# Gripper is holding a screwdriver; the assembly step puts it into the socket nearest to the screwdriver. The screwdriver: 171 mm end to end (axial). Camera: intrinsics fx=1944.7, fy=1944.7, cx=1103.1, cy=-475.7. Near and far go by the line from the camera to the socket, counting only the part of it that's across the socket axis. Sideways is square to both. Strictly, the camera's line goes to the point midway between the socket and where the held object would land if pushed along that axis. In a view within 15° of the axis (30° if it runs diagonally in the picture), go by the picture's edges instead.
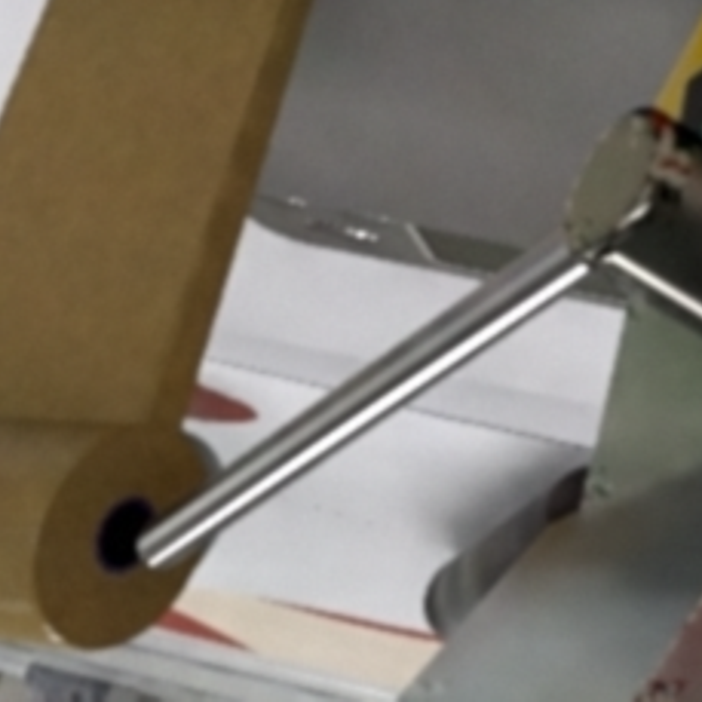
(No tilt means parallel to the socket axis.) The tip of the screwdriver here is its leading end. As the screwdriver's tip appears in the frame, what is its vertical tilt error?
Tip tilted down
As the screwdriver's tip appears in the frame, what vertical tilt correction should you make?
Tip tilted up
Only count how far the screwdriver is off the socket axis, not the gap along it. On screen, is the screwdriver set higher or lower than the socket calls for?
lower
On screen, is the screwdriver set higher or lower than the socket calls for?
lower
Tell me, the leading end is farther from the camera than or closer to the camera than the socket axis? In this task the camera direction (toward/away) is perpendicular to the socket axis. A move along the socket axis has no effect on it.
closer
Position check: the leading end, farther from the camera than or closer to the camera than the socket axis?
closer
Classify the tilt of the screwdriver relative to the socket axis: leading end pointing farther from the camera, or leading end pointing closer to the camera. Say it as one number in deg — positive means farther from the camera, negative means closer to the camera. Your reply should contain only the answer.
16
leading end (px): (157, 546)
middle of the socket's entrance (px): (126, 535)
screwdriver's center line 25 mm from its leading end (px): (315, 435)
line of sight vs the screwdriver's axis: 32 deg
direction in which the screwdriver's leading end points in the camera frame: [-0.72, 0.57, 0.40]
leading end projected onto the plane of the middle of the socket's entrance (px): (109, 541)
